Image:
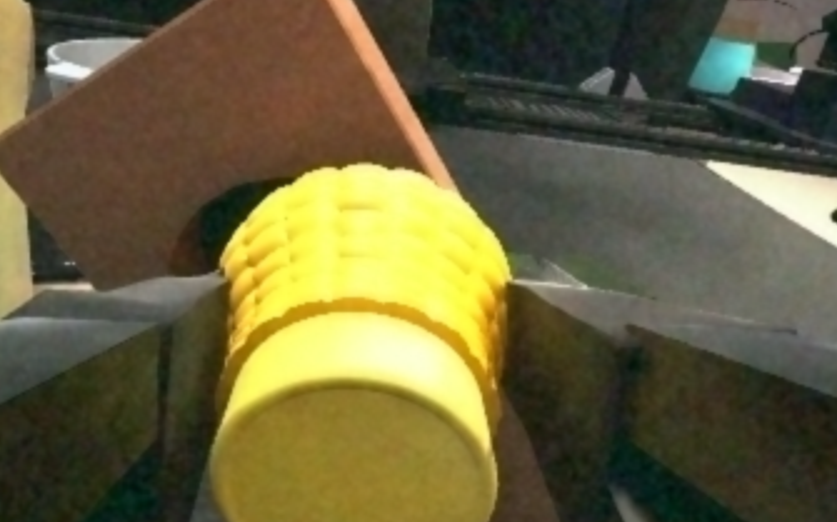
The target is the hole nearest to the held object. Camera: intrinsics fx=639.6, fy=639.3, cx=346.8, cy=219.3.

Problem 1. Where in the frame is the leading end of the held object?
(364, 289)
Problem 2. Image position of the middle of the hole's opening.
(289, 294)
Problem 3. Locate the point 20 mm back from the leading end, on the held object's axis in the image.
(358, 378)
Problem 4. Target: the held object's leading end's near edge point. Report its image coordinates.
(387, 161)
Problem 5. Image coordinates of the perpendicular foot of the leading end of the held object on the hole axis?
(278, 340)
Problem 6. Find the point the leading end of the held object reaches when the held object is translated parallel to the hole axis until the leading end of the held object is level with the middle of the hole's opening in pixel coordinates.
(365, 247)
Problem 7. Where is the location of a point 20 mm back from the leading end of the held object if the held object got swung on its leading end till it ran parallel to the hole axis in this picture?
(361, 376)
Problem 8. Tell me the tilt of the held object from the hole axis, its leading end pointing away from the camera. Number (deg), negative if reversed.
-1
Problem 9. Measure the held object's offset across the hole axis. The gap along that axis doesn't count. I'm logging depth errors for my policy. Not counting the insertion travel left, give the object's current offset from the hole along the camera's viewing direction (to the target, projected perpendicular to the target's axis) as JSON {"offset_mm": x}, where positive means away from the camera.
{"offset_mm": -10.6}
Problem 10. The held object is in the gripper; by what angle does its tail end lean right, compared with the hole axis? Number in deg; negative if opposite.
-1
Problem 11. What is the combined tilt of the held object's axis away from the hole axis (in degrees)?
1
